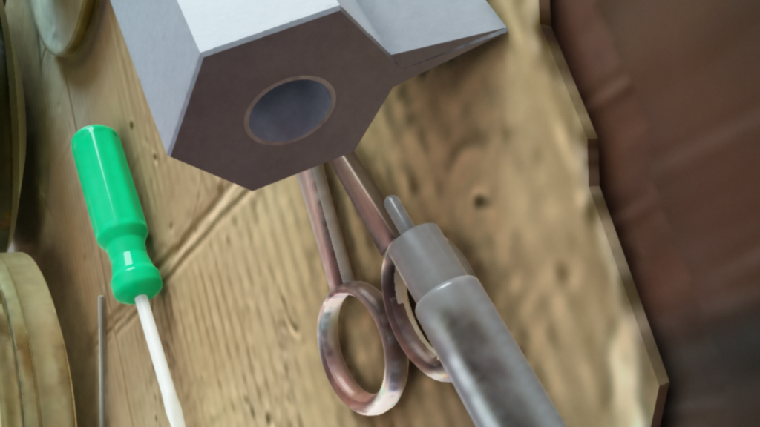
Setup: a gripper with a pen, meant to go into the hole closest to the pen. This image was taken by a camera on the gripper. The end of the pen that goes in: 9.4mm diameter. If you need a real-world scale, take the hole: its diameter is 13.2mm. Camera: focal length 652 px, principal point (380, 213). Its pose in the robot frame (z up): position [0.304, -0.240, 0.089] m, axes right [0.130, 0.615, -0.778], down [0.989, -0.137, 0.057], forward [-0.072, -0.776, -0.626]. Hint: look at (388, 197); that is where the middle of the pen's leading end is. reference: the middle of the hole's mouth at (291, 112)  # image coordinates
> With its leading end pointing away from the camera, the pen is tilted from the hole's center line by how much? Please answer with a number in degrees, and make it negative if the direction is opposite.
-0.3
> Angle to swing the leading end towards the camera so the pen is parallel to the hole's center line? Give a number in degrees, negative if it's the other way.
-0.3
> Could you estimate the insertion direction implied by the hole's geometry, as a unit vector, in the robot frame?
[-0.86, -0.50, 0.00]
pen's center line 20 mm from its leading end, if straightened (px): (455, 317)
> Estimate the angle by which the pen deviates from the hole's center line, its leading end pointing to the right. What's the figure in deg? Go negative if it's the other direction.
-0.8
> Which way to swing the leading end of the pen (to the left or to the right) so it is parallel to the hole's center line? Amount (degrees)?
right, 0.8 degrees
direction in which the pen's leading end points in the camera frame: [-0.43, -0.78, 0.45]
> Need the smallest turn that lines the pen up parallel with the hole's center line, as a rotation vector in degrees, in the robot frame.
[0, -1, 0]
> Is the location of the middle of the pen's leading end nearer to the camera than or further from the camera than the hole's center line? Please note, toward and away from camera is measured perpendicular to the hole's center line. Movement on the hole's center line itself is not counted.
further
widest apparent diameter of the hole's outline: 87 px
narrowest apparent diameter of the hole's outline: 55 px
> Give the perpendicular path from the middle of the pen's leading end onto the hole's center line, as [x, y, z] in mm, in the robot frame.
[1.3, -2.2, 7.1]
